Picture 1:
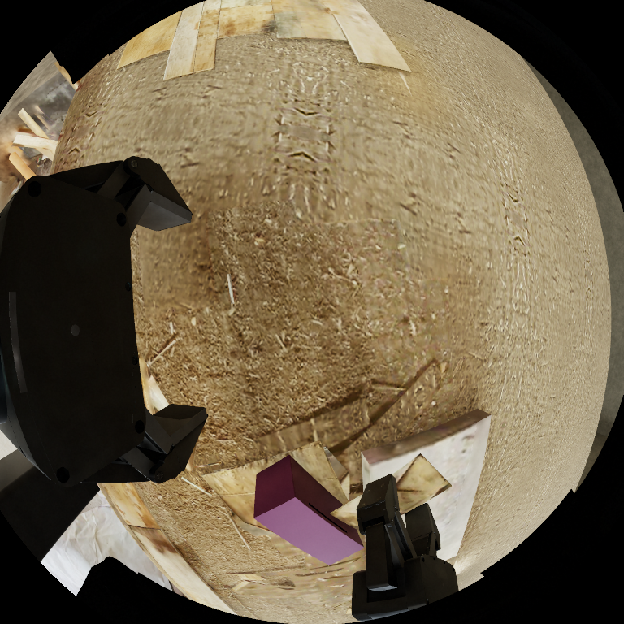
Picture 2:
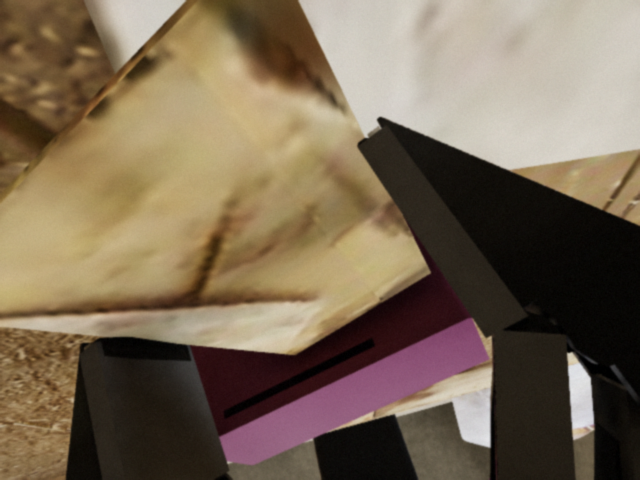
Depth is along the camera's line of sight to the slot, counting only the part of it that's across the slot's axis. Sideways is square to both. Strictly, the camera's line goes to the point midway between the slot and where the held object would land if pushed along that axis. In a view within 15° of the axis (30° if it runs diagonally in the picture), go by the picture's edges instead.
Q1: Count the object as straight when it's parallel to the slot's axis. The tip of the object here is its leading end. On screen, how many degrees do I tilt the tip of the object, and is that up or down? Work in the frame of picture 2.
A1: 10°, down
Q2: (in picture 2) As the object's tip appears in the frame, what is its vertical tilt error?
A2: Tip tilted up
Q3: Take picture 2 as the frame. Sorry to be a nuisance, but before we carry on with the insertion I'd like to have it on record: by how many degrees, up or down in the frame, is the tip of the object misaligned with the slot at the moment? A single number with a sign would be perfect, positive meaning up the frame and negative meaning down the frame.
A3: +10°
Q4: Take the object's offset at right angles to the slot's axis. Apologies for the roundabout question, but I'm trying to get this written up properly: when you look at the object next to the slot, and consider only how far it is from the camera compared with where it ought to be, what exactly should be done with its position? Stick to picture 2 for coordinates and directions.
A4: Move it farther from the camera
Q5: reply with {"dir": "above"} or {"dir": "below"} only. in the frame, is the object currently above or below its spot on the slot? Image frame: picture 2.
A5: {"dir": "above"}
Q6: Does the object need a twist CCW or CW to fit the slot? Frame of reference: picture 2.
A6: It needs a 2° twist CW.
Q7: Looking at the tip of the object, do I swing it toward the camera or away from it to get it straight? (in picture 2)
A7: Toward
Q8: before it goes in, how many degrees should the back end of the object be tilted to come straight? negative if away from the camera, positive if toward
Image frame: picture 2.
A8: -6°
